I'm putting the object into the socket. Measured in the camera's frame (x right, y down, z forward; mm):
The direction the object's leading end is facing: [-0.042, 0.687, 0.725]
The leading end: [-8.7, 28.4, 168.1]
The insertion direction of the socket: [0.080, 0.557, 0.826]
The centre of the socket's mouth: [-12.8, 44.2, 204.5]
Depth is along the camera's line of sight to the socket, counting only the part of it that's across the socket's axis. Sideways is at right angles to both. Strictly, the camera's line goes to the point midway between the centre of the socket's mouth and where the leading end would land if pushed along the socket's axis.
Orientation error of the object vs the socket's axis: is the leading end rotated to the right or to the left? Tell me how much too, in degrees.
10° left
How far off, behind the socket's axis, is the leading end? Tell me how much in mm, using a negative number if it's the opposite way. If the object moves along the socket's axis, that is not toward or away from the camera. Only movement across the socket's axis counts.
-9
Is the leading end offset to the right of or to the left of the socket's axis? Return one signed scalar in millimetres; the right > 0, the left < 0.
5
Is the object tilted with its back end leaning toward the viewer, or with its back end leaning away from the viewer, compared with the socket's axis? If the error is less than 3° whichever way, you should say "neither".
away
